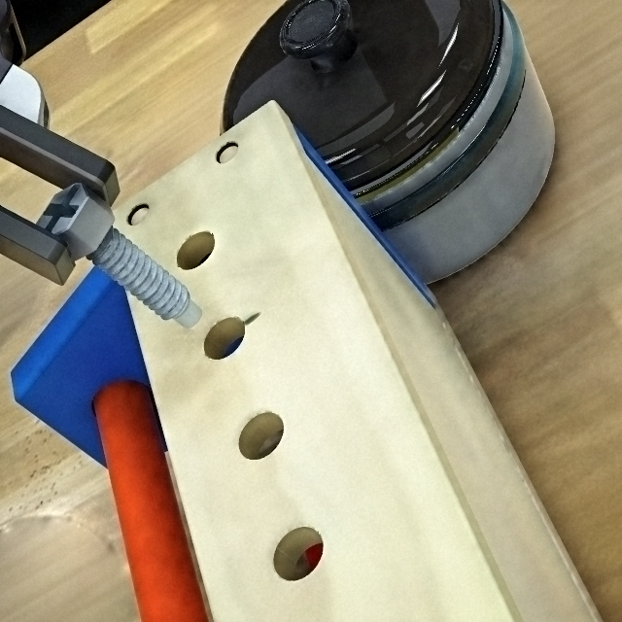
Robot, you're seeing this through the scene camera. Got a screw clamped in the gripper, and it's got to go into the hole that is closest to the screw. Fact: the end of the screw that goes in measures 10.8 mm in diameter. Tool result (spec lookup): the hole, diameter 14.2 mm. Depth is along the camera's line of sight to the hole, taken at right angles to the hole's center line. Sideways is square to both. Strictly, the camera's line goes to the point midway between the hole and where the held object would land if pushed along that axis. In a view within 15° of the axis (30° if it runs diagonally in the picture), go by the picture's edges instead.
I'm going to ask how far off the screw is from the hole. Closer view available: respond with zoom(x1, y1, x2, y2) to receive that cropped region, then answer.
zoom(110, 200, 320, 410)
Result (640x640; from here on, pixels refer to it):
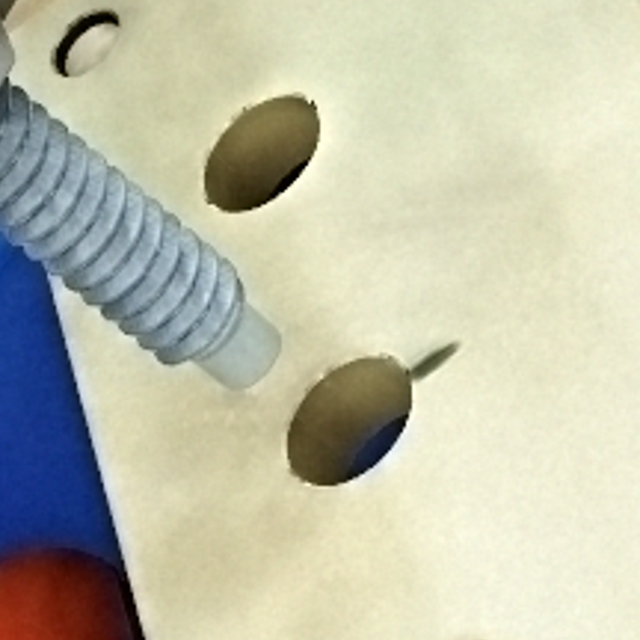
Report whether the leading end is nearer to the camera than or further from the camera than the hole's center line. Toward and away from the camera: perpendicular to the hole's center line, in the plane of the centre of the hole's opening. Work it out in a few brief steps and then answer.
Leading end at (254, 360), hole at (347, 419)
Gap along the axis ≈ 18.5 mm
Pushed straight in, it lands at (365, 463)
Its miss has a component of 43.2 px nearer to the camera
Scale that way ≈ 6.99 px/mm
Offset = 43.2 / 6.99 = 6.2 mm
Final answer: Nearer
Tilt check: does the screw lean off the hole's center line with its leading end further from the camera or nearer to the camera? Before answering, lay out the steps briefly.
If it were straight, the screw would be seen about 50° from end-on
It's seen about 58° from end-on
Its rear end leans 58 - 50 = 8° further from the camera, so its leading end points nearer to the camera
Final answer: Nearer
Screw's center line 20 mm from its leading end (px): (104, 238)
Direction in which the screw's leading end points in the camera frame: [0.61, 0.54, 0.58]
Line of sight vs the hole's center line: 49°
